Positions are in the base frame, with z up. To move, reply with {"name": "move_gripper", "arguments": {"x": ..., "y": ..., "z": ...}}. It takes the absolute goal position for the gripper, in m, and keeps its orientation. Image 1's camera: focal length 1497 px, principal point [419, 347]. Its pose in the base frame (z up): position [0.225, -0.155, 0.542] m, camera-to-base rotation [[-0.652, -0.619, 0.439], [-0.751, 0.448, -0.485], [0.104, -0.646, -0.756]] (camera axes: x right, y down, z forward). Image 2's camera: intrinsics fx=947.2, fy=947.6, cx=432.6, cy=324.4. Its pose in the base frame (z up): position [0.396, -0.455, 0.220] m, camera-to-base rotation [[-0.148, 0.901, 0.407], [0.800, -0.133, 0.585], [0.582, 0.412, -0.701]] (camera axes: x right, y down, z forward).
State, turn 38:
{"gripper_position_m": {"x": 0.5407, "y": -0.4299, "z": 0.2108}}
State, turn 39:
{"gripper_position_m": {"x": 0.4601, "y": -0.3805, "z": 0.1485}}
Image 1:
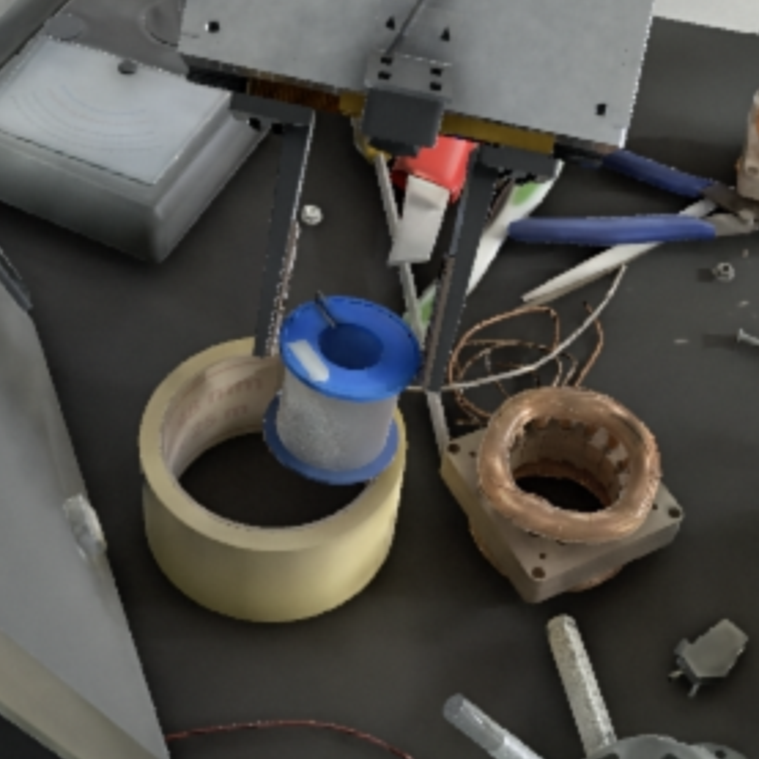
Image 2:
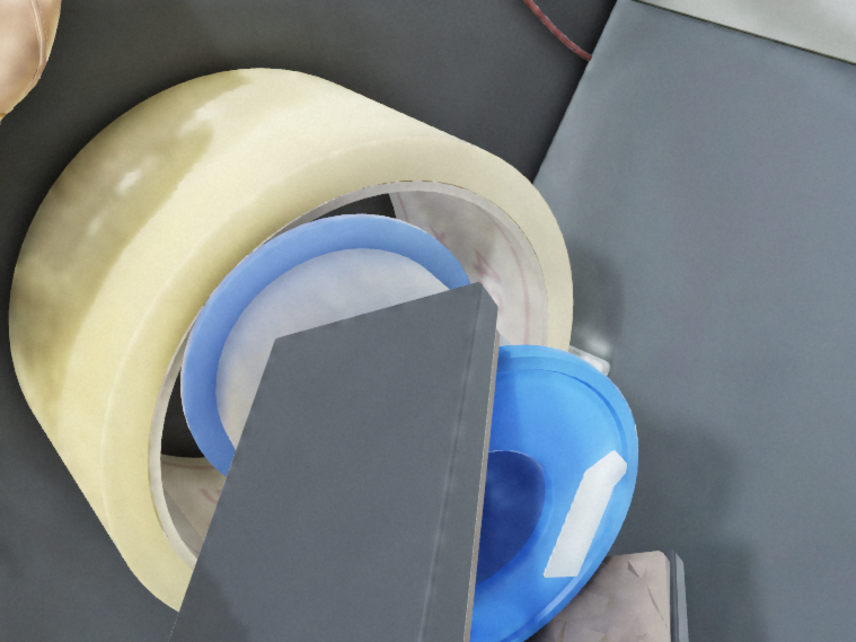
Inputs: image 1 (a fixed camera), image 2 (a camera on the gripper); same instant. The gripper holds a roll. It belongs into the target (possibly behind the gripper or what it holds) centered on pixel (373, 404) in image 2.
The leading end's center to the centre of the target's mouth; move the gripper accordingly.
{"name": "move_gripper", "arguments": {"x": 0.4751, "y": -0.3665, "z": 0.1410}}
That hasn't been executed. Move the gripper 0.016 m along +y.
{"name": "move_gripper", "arguments": {"x": 0.4601, "y": -0.3645, "z": 0.1485}}
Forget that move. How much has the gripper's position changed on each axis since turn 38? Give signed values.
{"x": -0.0806, "y": 0.0494, "z": -0.0623}
